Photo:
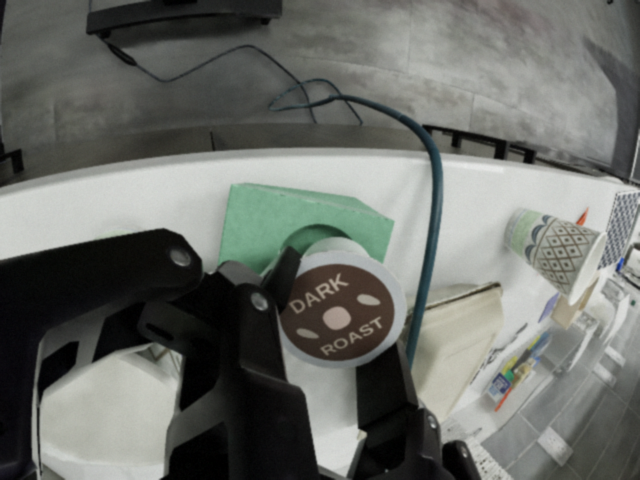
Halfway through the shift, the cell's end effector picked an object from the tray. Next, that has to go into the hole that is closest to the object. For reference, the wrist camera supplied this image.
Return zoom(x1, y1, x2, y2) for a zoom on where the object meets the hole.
zoom(230, 140, 420, 330)
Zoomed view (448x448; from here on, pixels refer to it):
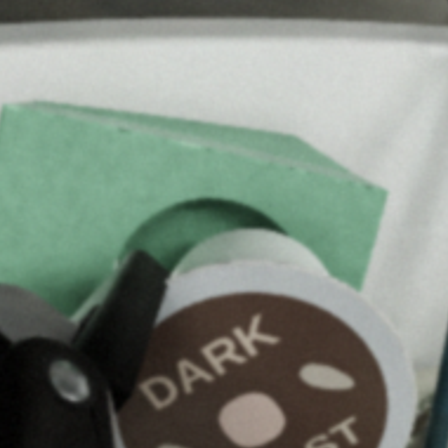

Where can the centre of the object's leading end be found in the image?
[250, 310]

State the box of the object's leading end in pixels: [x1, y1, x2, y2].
[164, 227, 335, 385]

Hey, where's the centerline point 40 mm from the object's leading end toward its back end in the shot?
[251, 405]

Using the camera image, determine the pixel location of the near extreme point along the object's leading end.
[232, 228]

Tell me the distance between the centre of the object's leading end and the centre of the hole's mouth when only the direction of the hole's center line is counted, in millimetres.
2.3 mm

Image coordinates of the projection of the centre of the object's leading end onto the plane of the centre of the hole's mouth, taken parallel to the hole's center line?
[249, 307]

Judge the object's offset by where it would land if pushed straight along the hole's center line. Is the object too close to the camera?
No.

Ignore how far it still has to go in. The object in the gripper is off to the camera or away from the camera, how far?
Away from the camera, 4.5 mm.

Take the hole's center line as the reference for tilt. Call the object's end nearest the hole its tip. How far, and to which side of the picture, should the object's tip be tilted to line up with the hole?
6° to the left

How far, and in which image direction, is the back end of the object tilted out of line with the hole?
6° to the left

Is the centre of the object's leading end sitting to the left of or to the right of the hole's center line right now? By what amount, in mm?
right, 7.9 mm

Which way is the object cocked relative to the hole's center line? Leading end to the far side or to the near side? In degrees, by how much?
near side, 3°

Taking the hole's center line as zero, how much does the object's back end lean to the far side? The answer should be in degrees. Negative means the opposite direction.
3
